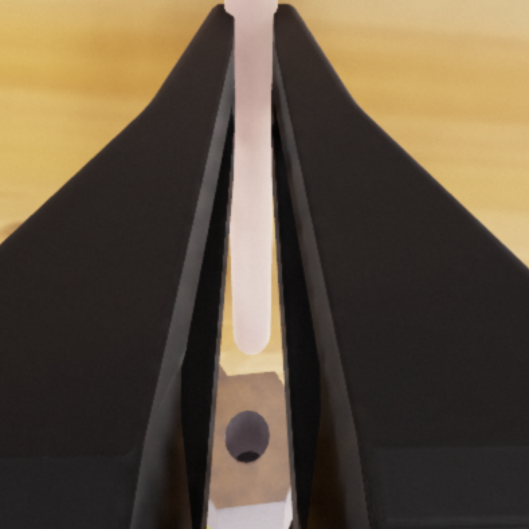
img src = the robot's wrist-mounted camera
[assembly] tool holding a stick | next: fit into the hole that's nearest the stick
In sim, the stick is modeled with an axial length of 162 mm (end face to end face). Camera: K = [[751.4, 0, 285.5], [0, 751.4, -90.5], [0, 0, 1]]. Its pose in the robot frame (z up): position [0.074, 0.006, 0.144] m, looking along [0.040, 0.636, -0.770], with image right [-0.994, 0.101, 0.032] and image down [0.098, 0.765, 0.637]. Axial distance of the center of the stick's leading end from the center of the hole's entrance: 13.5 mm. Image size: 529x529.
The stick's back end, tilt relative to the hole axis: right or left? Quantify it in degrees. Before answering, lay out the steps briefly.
Leading end at [251, 342]
50 mm back along its center line: [252, 194]
If it were straight, that would be at [249, 225]
The difference has a component of 3.9 px right
At about 5.73 px/mm, that's 3.9 / 5.73 = 0.7 mm
Its back end leans asin(0.7 / 50) = 1° that way, so its leading end points left
Final answer: right, 1°
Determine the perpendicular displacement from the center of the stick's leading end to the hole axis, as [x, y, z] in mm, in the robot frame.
[1.0, -0.1, 13.2]
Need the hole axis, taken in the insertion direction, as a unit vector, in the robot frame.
[0.12, 0.99, 0.00]
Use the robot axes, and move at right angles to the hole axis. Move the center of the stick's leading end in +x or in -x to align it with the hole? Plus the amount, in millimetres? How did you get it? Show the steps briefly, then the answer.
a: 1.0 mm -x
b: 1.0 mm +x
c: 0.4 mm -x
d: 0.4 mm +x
Move right ≈ -1.4 mm, along [-0.99, 0.12, -0.03]
Move away from the camera ≈ -13.2 mm, along [0.03, 0.00, -1.00]
x: -1.4 × -0.99 + -13.2 × 0.03 = 1.0 mm
Final answer: b
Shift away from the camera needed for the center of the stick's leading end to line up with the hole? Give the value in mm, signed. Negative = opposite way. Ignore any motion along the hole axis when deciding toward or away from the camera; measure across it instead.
-13.2
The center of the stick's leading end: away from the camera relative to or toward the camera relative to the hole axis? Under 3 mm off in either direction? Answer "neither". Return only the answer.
away
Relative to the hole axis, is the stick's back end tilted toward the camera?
no
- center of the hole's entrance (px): [247, 436]
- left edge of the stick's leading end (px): [236, 343]
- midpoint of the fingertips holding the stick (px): [253, 33]
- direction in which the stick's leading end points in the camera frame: [-0.03, 0.84, 0.54]
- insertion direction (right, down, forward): [-0.02, 0.77, 0.64]
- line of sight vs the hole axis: 15°
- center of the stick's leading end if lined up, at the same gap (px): [246, 414]
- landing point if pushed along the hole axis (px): [252, 366]
